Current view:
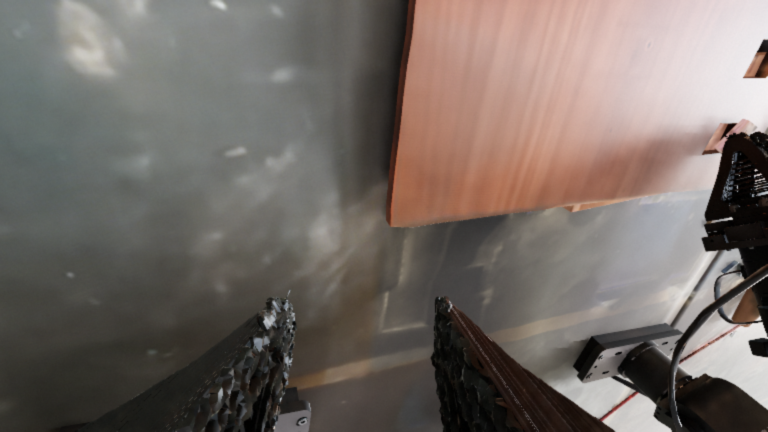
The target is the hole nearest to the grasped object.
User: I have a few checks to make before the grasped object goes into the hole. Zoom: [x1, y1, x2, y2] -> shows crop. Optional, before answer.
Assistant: [660, 90, 760, 190]
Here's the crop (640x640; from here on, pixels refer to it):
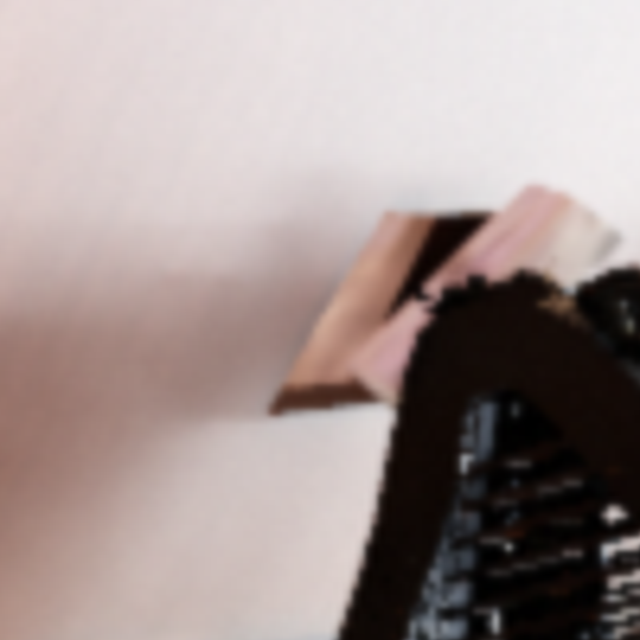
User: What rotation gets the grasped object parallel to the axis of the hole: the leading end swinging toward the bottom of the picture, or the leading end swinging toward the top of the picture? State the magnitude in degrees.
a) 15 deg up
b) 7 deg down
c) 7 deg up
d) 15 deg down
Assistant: b
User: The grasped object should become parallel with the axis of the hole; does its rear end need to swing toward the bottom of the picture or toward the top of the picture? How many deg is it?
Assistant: 7 deg up
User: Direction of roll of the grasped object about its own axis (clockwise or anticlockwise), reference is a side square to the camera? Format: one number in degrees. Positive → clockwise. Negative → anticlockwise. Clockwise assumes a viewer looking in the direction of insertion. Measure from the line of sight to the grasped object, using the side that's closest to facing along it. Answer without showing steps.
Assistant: 9
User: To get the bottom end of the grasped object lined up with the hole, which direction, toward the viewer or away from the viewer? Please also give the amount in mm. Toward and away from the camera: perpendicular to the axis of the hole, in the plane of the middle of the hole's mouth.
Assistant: 1 mm away
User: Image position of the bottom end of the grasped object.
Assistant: [460, 294]
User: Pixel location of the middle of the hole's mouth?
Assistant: [394, 310]
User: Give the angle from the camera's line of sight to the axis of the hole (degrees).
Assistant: 65
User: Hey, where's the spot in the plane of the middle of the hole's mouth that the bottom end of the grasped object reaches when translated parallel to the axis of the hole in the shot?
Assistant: [409, 281]
